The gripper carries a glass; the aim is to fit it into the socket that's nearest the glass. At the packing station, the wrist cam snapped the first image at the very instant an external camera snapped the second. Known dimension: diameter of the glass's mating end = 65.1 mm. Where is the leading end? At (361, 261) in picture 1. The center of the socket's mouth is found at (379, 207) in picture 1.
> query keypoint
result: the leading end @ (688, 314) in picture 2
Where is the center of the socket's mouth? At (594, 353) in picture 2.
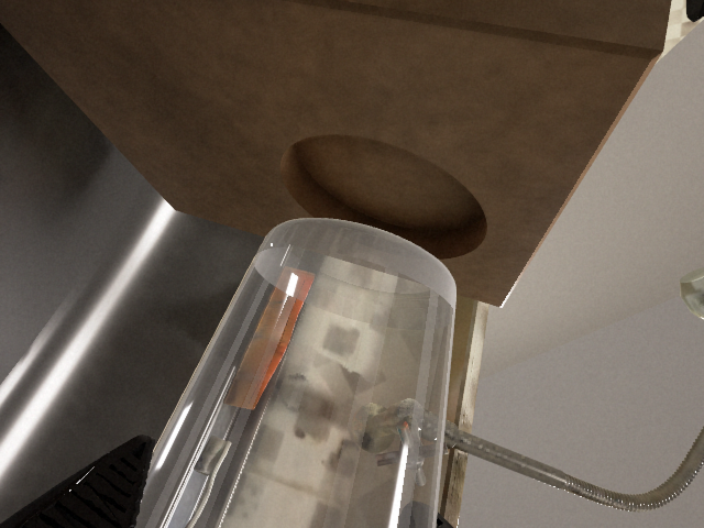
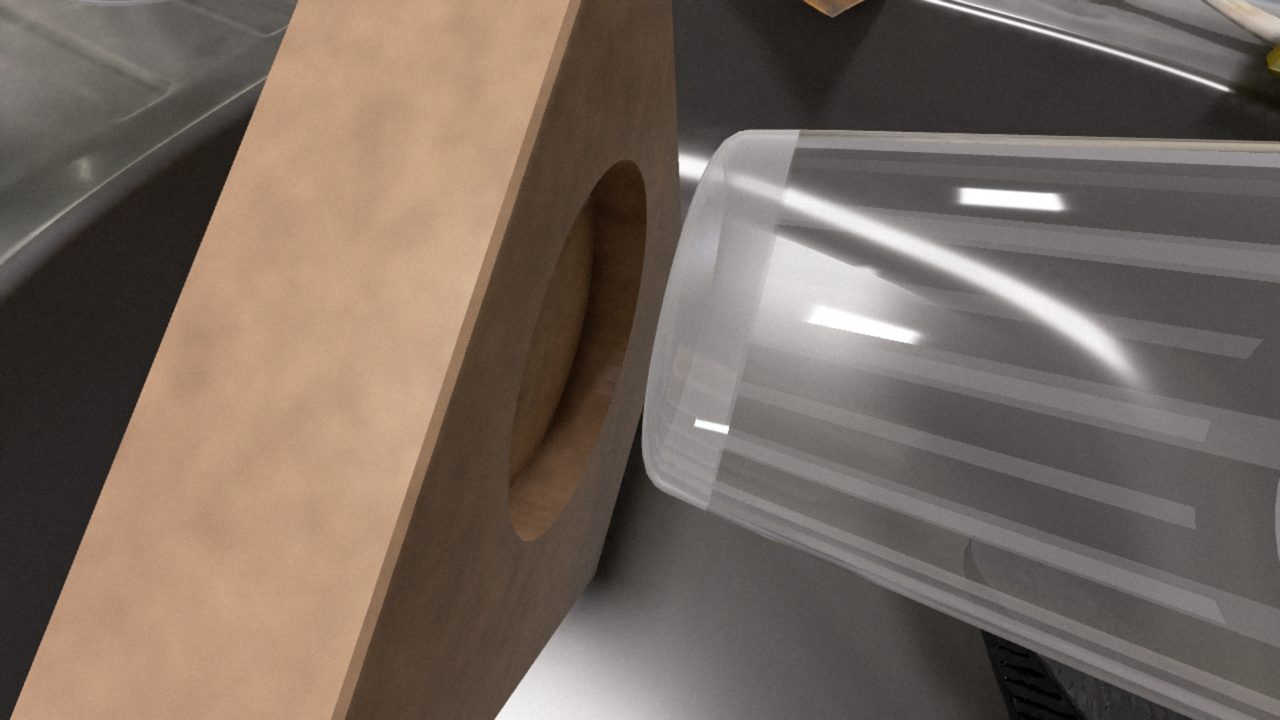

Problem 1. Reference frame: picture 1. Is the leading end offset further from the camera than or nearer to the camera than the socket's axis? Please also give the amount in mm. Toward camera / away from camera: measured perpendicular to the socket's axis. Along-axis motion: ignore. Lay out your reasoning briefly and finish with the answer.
Picture 1: leading end at (361, 261), socket at (379, 207)
Picture 2: leading end at (688, 314), socket at (594, 353)
Let g be the gap along the axis, d the offset away from picture 1's camera, and s the offset to the right in picture 1
s ≈ 1.0 mm
In picture 1 it looks 18.2 mm out along the axis: 0.89 g + 0.46 d = 18.2
In picture 2 it looks -11.5 mm across the axis (down is positive): -0.94 d - 0.33 s = -11.5
Solving: g = 14.3 mm, d = 11.9 mm
Answer: 11.9 mm further
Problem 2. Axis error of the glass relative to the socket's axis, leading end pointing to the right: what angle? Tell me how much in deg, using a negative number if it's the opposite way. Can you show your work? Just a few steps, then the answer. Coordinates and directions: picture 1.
Leading end at (361, 261)
50 mm back along its center line: (316, 416)
If it were straight, that would be at (303, 412)
The difference has a component of 13.5 px to the right
At about 3.46 px/mm, that's 13.5 / 3.46 = 3.9 mm
Its rear end leans asin(3.9 / 50) = 4° that way, so its leading end points to the left
Answer: -4
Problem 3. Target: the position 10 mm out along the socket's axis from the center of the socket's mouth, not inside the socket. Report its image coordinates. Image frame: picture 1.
(368, 235)
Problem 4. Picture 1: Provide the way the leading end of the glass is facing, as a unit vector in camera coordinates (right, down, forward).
[0.27, -0.90, 0.34]
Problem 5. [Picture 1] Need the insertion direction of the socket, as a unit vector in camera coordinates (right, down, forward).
[0.35, -0.88, 0.33]
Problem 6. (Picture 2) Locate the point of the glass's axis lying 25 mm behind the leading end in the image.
(828, 345)
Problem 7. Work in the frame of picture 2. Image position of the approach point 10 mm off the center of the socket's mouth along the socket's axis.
(647, 368)
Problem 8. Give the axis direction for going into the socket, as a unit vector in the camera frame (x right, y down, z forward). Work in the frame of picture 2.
[-0.96, -0.26, 0.13]
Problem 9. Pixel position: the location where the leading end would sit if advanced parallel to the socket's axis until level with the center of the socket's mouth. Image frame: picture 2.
(613, 295)
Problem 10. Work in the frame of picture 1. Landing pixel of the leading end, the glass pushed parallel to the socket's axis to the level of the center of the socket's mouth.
(376, 223)
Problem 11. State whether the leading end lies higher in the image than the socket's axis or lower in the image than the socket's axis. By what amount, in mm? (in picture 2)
11.3 mm higher
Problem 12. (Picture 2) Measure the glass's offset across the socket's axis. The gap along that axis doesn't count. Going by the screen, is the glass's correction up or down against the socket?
The correction is down on the screen.
